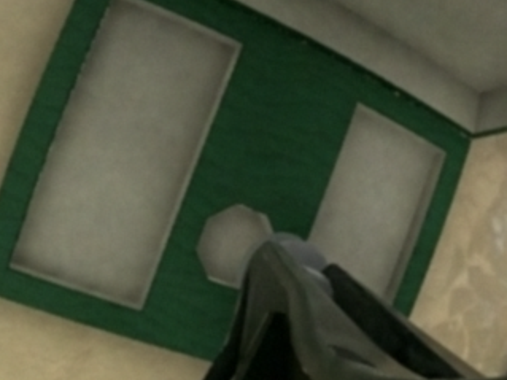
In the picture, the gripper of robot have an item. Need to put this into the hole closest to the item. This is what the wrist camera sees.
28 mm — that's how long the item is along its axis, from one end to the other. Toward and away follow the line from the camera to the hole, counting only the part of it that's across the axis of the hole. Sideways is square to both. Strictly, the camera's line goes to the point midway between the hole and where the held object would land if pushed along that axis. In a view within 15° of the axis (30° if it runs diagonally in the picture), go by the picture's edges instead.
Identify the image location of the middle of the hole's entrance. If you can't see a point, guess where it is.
(238, 247)
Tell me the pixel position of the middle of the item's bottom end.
(277, 273)
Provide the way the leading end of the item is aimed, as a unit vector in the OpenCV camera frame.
[-0.20, -0.22, 0.96]
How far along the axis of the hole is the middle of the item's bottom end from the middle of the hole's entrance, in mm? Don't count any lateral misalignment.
30.8 mm
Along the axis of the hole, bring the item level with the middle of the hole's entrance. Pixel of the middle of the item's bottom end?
(245, 255)
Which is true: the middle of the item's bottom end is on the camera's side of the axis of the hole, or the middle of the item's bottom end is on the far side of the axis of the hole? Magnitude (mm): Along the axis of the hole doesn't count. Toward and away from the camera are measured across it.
3.7 mm to the far side
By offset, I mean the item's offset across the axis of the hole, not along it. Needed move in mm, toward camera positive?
3.7 mm
